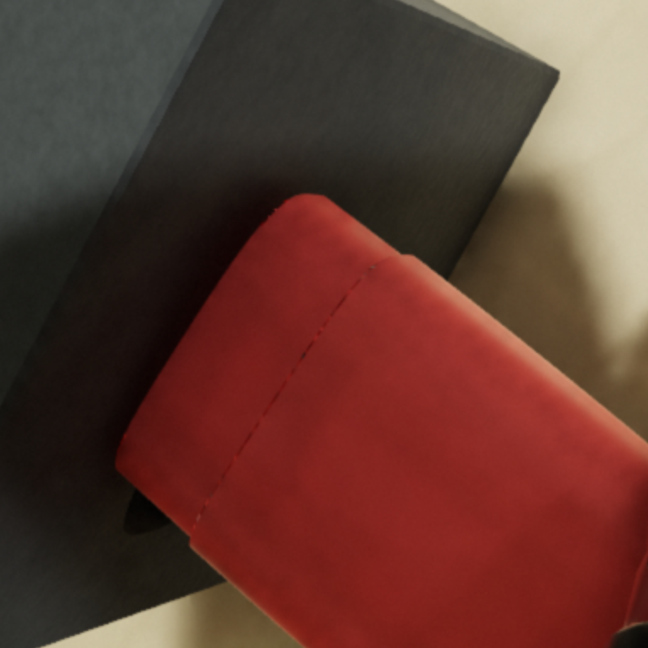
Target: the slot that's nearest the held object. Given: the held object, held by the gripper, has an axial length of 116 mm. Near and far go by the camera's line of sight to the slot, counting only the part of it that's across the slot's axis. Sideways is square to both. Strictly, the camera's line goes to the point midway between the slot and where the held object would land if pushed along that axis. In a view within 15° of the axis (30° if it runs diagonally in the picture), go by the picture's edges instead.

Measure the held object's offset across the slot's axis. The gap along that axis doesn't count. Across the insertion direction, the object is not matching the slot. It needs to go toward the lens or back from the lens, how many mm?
Back from the lens, 18.4 mm.

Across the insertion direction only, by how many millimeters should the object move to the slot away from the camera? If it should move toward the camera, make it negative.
+18.4 mm

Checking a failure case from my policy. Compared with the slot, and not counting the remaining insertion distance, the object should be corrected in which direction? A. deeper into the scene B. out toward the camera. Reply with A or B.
A

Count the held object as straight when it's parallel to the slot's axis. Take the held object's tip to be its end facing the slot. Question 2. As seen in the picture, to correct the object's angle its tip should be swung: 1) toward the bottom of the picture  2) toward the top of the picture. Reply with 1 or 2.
1

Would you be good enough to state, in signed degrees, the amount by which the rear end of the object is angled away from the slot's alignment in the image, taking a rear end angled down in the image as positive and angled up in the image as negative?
+4°

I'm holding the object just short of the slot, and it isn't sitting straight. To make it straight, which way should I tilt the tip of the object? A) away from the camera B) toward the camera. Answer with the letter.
A

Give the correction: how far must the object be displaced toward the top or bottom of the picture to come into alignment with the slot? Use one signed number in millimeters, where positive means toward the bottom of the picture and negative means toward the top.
+6.0 mm
